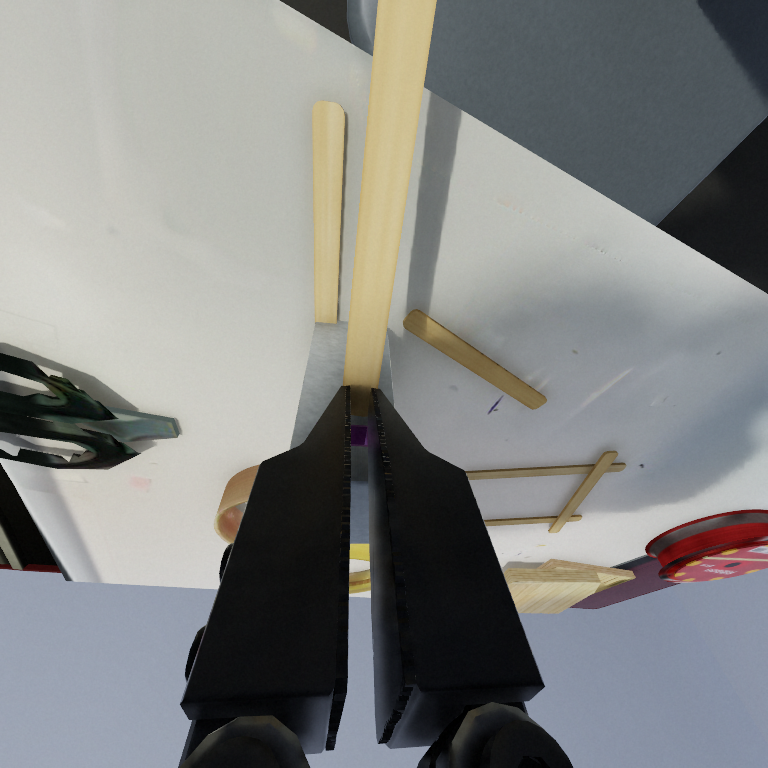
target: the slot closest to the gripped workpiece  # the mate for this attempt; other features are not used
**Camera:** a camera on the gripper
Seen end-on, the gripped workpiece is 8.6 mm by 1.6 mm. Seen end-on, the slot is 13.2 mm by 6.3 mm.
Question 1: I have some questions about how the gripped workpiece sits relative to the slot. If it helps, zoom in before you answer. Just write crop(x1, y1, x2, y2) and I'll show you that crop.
crop(280, 310, 450, 480)
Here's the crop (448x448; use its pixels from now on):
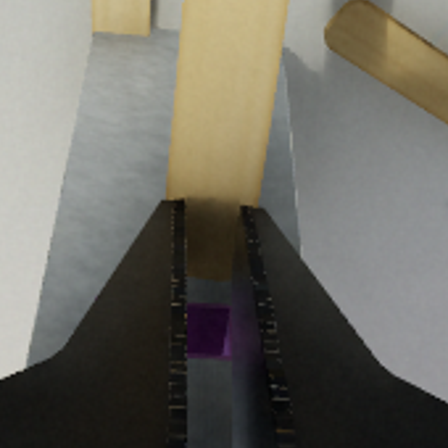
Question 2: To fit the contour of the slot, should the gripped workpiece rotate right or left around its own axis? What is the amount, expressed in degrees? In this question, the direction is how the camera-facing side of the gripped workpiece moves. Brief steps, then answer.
Across its leading end, its midline runs from (162, 268) to (243, 280)
Matched to the slot, that would run from (162, 271) to (243, 277)
So it's rolled about 7° left
=> right, 7°
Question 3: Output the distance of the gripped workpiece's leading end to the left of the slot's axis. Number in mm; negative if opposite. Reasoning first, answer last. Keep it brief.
Leading end at (203, 274), slot at (167, 328)
Gap along the axis ≈ 9.2 mm
Pushed straight in, it lands at (196, 332)
Its miss has a component of 29.3 px right
Scale that way ≈ 9.57 px/mm
Offset = 29.3 / 9.57 = 3.1 mm
=> -3.1
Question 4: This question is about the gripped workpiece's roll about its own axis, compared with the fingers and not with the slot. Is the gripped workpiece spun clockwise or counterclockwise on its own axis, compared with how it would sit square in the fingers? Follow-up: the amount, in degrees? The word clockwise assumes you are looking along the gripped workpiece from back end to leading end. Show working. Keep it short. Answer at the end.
Across its leading end, its midline runs from (162, 268) to (243, 280)
Square in the fingers, that would run from (162, 271) to (243, 277)
So it's rolled about 7° clockwise
=> clockwise, 7°
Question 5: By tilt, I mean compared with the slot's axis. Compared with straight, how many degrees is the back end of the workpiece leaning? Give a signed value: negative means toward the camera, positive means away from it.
+14°
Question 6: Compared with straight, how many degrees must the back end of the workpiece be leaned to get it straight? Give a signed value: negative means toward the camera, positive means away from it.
-14°
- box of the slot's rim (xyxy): [100, 302, 230, 355]
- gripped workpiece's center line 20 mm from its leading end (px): (226, 84)
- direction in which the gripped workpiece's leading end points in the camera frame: [-0.14, 0.87, 0.47]
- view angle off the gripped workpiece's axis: 56°
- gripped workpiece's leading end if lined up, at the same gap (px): (172, 269)
